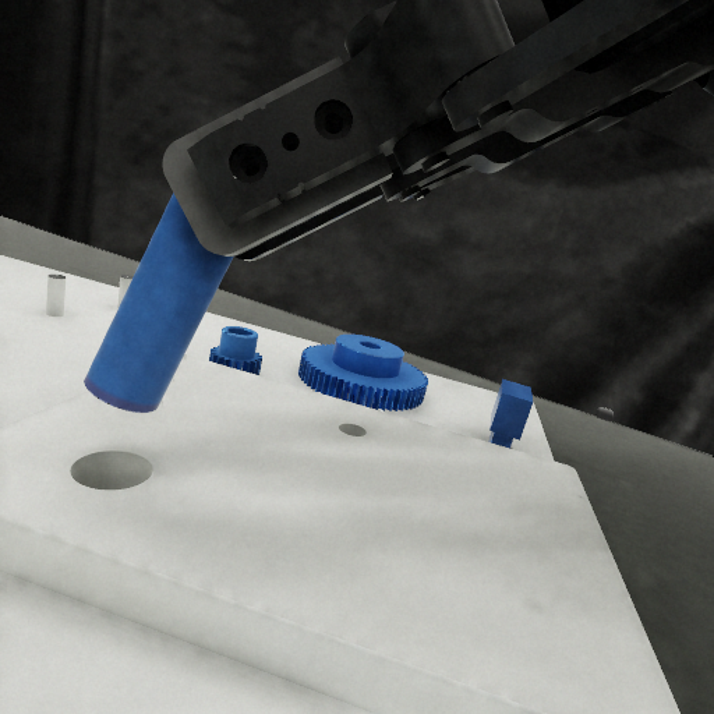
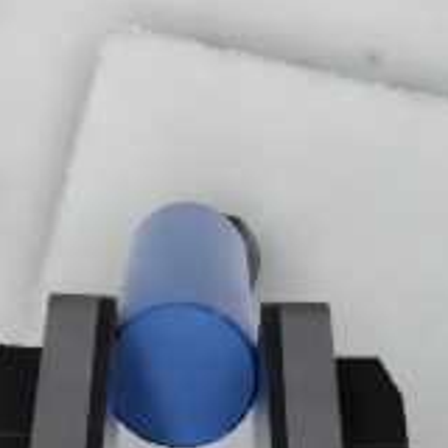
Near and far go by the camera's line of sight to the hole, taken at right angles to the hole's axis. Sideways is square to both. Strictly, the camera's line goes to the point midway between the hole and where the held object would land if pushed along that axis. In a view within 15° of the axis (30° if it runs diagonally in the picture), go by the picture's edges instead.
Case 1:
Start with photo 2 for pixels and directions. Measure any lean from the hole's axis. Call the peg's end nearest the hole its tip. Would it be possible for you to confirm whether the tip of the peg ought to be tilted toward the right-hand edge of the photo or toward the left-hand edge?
It ought to be tilted toward the right-hand edge.

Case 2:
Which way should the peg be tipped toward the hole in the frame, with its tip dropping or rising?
dropping

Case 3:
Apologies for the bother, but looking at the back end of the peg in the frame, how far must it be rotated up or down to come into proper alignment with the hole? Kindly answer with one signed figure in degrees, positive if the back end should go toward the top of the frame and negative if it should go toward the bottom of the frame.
+16°
